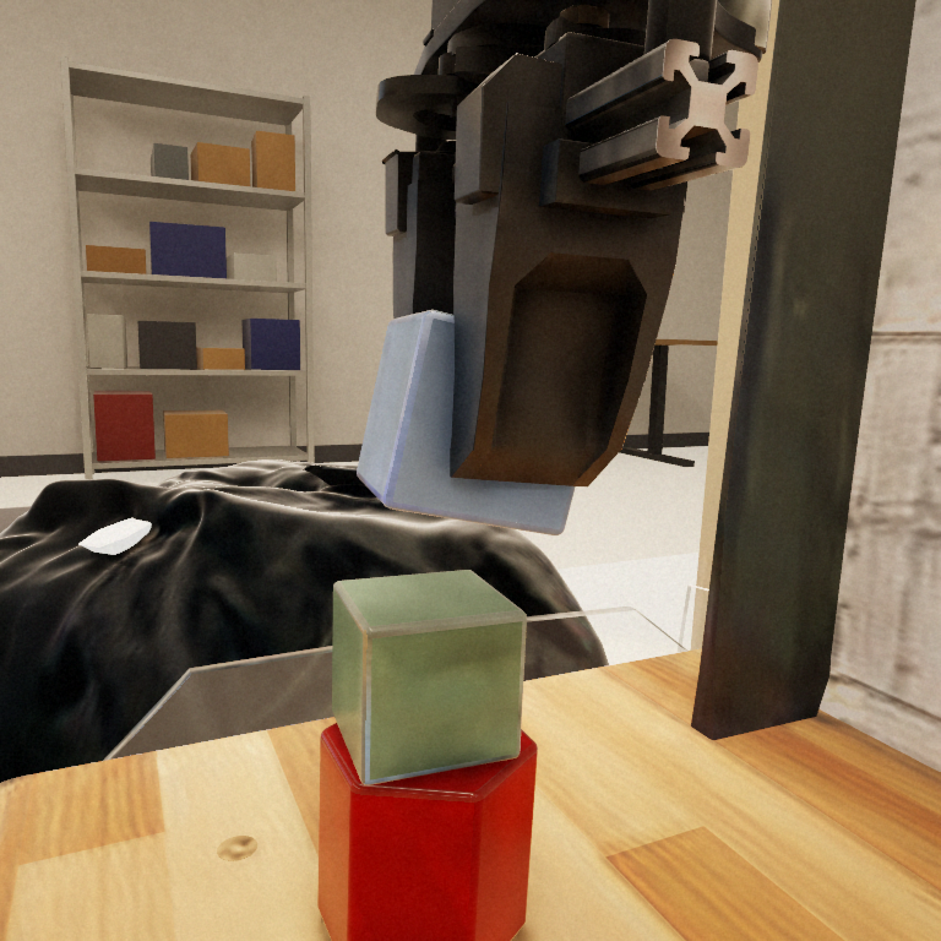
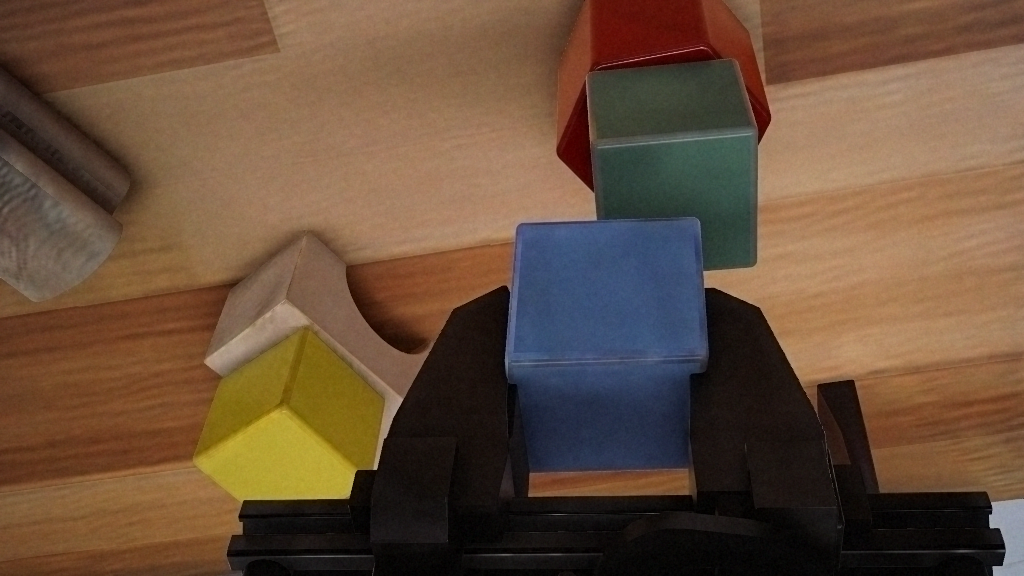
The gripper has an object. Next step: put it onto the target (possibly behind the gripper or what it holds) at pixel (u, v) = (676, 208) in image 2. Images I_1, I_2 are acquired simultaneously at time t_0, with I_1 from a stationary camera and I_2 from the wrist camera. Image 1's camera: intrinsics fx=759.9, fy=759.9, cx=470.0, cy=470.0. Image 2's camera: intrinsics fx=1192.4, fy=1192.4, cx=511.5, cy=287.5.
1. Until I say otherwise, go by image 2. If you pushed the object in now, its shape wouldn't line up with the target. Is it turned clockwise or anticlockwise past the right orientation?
It's turned clockwise past it.

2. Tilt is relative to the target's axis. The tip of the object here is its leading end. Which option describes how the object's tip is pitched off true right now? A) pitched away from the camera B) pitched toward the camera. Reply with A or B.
B

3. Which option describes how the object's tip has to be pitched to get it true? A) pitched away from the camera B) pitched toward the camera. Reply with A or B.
A

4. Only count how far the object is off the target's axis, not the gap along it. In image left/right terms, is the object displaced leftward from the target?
Yes

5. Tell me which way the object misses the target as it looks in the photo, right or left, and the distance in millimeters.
Left, 13.5 millimeters
